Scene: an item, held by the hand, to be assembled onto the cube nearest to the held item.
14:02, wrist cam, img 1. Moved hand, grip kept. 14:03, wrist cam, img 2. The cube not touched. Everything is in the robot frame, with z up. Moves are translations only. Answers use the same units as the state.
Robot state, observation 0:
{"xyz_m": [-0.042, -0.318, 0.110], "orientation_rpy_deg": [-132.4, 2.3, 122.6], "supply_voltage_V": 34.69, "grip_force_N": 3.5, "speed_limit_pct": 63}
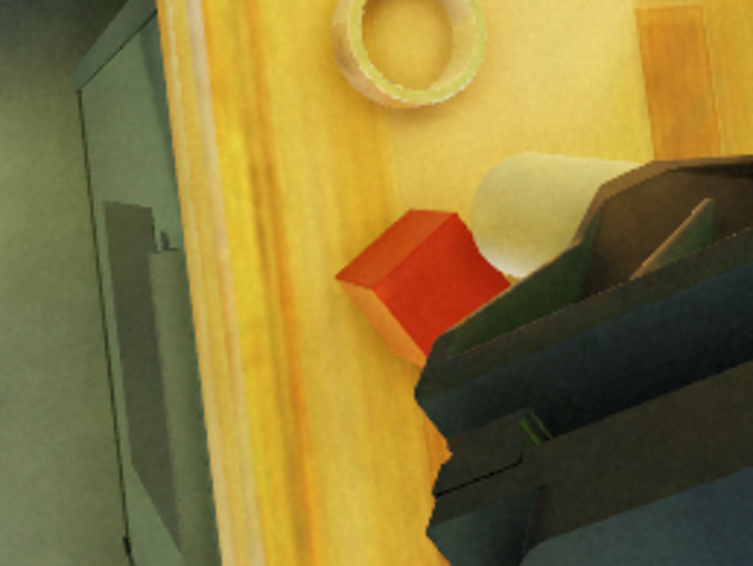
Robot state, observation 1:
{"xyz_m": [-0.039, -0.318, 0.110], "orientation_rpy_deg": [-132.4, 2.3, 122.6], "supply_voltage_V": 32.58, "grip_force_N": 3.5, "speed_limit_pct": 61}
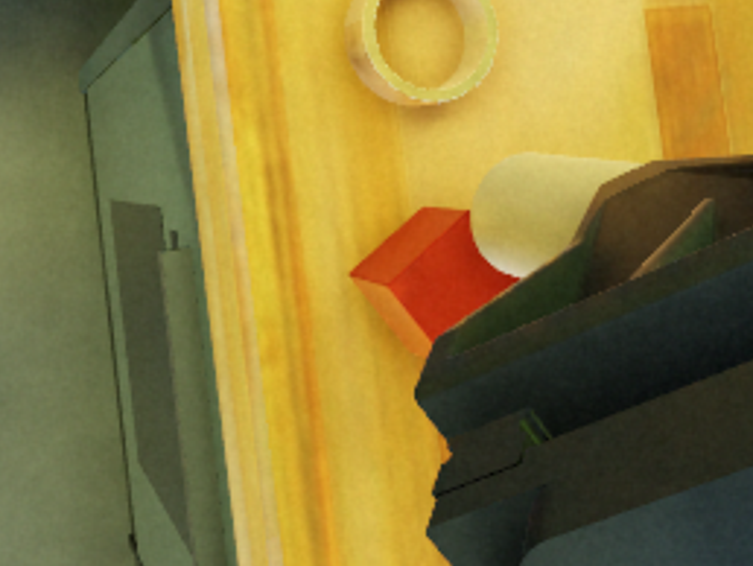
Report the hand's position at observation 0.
[-0.042, -0.318, 0.110]

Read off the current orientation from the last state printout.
[-132.4, 2.3, 122.6]

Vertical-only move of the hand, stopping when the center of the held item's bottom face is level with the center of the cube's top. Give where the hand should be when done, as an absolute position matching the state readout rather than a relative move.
[-0.039, -0.318, 0.089]
